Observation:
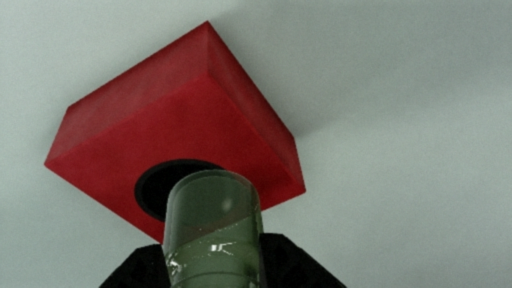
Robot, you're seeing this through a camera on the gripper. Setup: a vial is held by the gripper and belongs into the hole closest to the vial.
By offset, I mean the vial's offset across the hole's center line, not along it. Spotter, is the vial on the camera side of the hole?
Yes
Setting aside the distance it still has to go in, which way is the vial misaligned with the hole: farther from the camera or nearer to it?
Nearer
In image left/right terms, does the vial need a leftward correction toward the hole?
Yes
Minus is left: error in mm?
6.2 mm
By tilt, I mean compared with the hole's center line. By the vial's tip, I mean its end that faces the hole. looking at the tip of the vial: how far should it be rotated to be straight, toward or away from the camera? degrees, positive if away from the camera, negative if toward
-5°
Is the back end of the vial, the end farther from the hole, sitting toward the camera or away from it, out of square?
Toward the camera
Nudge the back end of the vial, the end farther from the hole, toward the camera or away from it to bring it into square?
Away from it
